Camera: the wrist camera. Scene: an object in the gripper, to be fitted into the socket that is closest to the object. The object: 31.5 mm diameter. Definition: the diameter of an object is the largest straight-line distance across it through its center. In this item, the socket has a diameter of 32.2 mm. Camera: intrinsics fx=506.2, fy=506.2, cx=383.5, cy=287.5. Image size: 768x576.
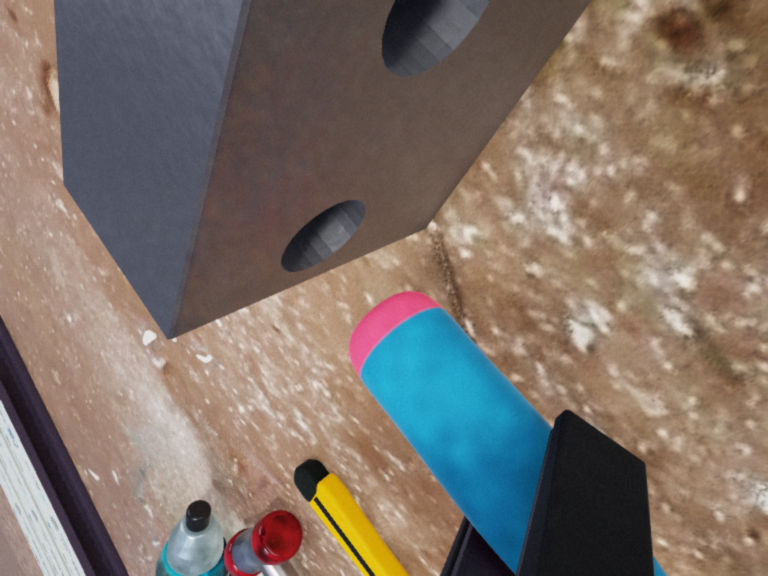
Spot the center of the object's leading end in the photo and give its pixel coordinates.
(383,321)
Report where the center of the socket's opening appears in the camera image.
(324,237)
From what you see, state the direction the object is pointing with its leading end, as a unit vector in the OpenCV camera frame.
[-0.58, -0.67, 0.46]
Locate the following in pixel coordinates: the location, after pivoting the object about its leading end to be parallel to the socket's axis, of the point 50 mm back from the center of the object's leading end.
(496,460)
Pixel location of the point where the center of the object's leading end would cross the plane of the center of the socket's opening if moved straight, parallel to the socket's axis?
(319,242)
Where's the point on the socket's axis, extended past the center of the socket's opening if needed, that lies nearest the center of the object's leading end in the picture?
(389,316)
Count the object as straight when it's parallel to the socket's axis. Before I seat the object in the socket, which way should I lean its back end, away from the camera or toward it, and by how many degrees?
Away from the camera, by 14 degrees.
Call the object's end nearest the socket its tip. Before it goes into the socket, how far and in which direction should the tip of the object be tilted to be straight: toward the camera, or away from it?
14° toward the camera
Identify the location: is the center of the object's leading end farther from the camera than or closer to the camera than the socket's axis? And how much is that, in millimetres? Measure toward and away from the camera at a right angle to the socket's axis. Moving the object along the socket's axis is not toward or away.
Farther, 0.8 mm
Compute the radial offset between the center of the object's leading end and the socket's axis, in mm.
2.3 mm
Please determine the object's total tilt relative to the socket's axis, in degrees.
14 degrees
